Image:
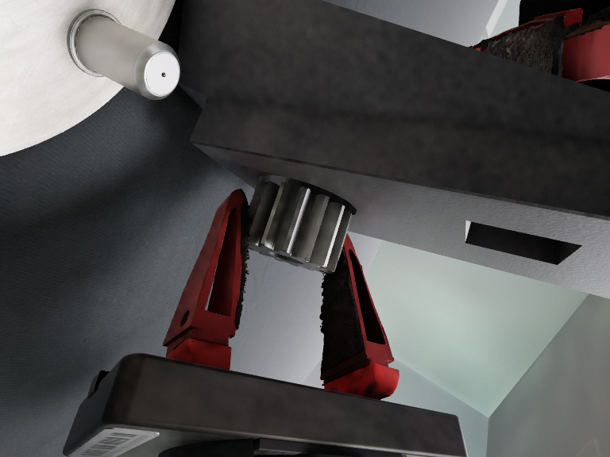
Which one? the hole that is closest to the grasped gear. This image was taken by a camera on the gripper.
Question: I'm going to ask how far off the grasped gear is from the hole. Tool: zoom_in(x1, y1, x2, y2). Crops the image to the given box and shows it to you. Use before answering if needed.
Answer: zoom_in(240, 130, 400, 290)
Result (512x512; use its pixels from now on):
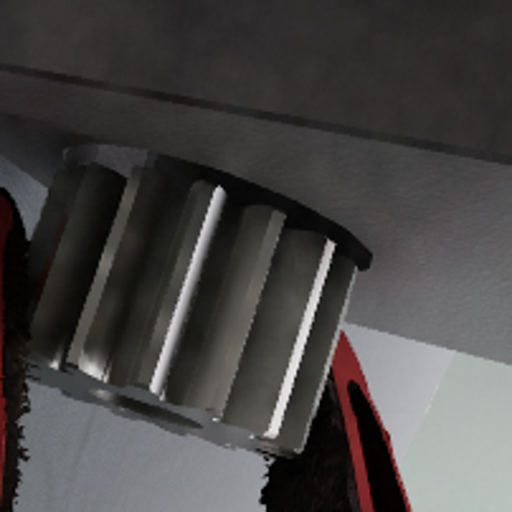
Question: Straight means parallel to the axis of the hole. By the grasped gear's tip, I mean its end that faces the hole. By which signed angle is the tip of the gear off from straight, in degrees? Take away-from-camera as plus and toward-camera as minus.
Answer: +2.9°
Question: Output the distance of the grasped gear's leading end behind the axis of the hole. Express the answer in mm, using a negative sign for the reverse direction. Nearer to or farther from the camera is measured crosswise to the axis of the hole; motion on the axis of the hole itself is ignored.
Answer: 2.1
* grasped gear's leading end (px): x=205, y=229
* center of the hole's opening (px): x=216, y=213
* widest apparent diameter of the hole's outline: 328 px
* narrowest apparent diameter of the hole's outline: 74 px
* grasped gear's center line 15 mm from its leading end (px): x=170, y=334
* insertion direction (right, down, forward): [0.32, -0.94, 0.14]
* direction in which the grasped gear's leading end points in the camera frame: [0.30, -0.93, 0.19]
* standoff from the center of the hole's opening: 2.1 mm
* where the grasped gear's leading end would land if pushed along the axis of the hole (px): x=210, y=215
